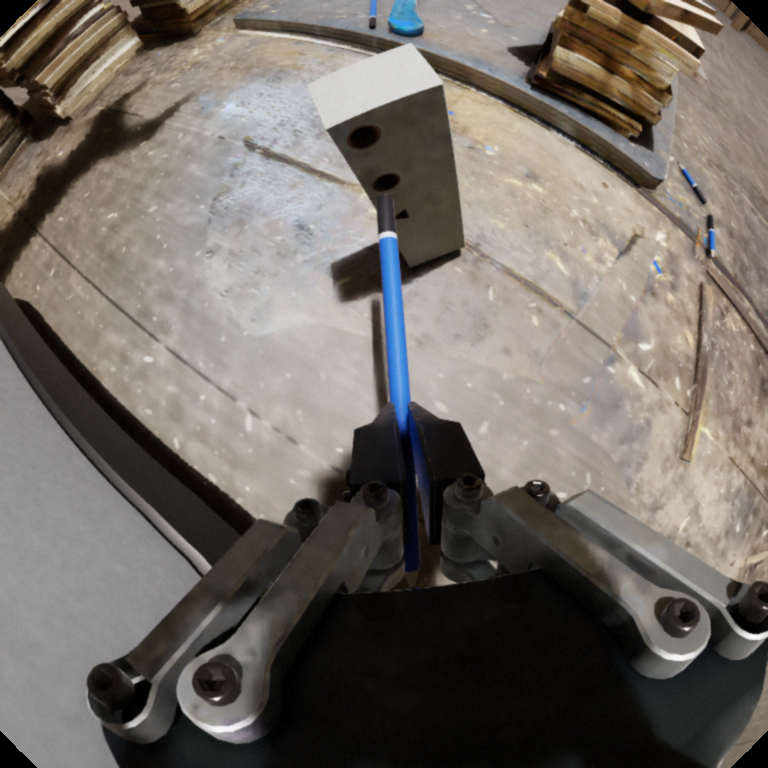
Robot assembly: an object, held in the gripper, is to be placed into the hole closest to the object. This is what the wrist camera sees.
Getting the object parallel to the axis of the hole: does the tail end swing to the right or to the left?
right

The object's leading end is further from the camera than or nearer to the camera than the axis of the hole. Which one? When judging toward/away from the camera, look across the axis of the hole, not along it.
further
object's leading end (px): (384, 196)
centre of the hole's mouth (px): (386, 182)
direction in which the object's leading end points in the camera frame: [-0.07, -0.99, 0.09]
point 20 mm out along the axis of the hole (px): (402, 218)

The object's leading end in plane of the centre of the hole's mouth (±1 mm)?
no
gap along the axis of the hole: 5.6 mm
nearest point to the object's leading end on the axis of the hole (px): (390, 192)
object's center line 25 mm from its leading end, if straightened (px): (404, 243)
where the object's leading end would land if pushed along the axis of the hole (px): (380, 187)
